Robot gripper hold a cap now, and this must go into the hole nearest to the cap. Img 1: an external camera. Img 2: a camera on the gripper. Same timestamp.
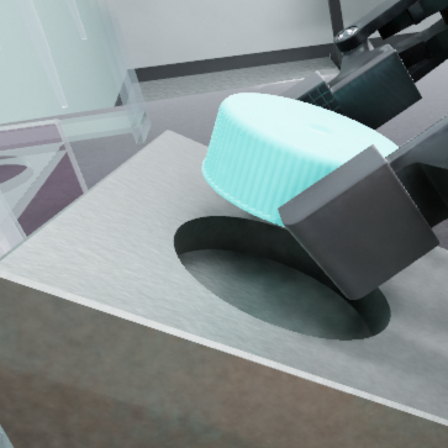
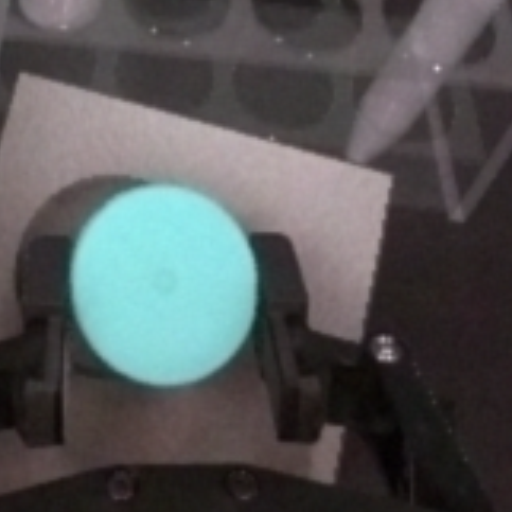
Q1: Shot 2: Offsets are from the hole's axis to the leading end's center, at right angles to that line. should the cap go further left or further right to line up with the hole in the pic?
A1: further left
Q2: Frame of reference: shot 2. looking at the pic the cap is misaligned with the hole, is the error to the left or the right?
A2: to the right
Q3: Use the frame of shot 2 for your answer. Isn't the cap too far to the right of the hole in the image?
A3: Yes
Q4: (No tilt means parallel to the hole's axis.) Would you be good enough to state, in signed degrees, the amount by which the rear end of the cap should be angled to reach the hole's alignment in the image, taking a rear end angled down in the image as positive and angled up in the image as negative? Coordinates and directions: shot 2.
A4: +7°
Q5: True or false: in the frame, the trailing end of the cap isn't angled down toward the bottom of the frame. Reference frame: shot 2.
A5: True
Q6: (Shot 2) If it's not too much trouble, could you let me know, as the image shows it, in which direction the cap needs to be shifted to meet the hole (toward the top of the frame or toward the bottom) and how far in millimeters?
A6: Toward the bottom of the frame, 1 mm
